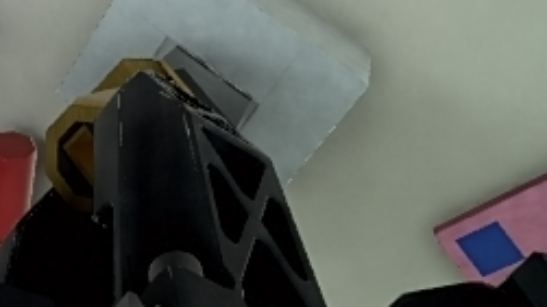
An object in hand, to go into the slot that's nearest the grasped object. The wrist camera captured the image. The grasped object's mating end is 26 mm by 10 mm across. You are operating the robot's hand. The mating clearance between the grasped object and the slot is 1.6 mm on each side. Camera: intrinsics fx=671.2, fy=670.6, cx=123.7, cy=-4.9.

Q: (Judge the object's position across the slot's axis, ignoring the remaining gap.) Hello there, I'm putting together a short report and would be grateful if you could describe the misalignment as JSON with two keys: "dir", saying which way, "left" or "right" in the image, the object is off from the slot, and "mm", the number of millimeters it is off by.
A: {"dir": "right", "mm": 2.6}
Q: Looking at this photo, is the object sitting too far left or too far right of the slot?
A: It's sitting too far right.
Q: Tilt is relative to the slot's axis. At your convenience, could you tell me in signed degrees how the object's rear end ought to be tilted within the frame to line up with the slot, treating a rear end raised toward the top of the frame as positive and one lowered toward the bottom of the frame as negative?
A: -10°
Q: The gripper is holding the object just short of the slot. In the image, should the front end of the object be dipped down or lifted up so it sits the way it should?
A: up
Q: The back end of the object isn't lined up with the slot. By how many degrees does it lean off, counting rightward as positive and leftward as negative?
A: -8°
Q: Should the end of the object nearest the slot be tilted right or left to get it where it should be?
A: left
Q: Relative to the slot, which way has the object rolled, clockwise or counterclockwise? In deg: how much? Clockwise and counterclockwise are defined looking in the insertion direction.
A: Clockwise, 9 degrees
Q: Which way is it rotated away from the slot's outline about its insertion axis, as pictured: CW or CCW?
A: CW
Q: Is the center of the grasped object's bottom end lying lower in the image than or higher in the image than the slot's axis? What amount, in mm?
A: Lower, 4.8 mm
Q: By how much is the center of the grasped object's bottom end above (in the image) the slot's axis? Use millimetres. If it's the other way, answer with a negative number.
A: -4.8
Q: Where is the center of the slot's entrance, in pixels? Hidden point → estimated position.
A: (198, 89)
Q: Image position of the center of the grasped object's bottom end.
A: (202, 115)
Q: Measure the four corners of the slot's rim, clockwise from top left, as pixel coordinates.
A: (166, 36), (260, 103), (230, 142), (140, 76)
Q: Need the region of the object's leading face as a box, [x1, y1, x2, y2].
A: [158, 65, 249, 166]
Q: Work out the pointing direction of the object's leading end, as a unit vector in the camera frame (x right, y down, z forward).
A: [0.47, 0.01, 0.88]
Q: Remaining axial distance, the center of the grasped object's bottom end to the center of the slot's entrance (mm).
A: 5.9 mm
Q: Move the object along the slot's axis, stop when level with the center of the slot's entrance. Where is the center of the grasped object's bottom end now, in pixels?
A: (207, 107)
